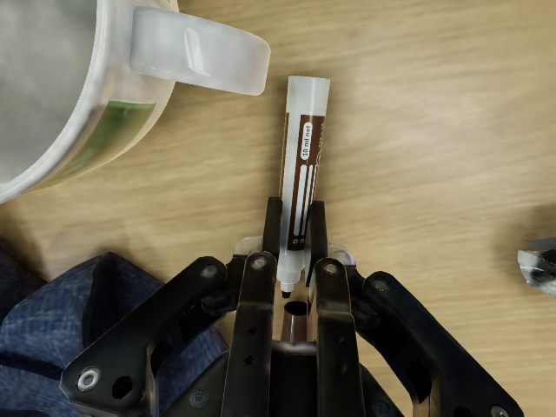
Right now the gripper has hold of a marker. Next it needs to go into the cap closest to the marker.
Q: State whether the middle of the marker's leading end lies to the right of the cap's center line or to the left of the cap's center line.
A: left

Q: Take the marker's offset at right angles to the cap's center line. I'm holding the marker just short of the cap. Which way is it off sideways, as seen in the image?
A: Left.

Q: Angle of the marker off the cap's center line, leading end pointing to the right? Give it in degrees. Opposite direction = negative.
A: -3

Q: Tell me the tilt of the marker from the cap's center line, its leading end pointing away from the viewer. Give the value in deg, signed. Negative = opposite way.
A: 2

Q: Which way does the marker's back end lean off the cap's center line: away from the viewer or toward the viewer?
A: toward

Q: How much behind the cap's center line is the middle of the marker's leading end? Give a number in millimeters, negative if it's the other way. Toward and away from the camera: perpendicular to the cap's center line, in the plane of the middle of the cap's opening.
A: 0.3

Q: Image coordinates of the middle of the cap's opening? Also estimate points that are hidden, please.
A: [297, 307]

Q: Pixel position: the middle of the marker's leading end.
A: [286, 299]

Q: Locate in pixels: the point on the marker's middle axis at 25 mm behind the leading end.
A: [290, 257]

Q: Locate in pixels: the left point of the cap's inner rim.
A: [284, 307]

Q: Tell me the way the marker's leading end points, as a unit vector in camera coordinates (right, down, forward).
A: [-0.09, 0.95, 0.31]

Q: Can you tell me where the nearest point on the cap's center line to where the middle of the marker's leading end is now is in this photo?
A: [298, 300]

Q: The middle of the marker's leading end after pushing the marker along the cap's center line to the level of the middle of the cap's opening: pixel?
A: [285, 306]
